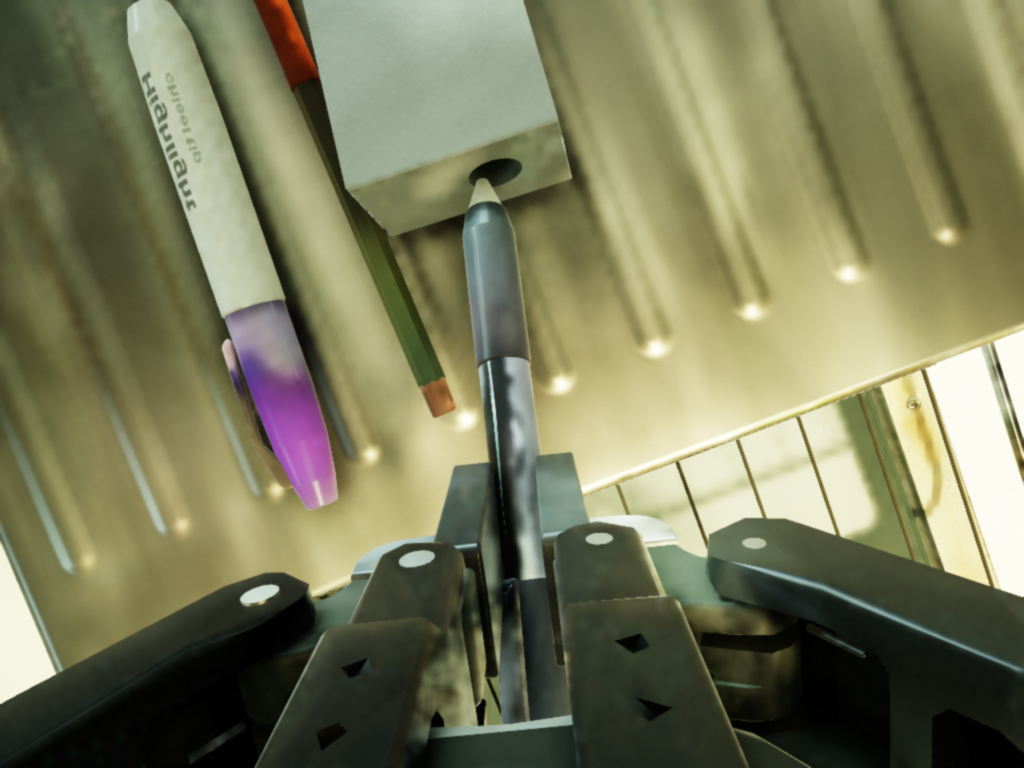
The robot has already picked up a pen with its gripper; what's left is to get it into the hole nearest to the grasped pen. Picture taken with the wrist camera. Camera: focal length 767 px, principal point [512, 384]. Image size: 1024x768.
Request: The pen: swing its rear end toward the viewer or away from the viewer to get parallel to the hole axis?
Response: Away
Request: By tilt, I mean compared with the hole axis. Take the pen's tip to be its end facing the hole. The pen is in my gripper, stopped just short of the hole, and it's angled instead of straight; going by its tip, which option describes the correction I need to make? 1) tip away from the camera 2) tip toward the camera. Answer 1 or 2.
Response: 2
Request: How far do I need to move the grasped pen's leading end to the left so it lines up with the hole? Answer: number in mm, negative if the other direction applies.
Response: -3.2
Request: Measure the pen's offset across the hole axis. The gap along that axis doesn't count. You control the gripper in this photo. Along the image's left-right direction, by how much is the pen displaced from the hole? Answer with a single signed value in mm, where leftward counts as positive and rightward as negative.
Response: +3.2 mm
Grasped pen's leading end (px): [482, 180]
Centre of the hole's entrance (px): [495, 173]
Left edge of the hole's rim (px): [468, 181]
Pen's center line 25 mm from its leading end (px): [494, 282]
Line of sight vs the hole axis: 63°
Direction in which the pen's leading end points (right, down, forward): [-0.11, -0.93, 0.34]
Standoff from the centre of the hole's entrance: 0.6 mm
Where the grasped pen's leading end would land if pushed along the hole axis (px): [481, 178]
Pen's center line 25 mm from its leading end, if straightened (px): [510, 285]
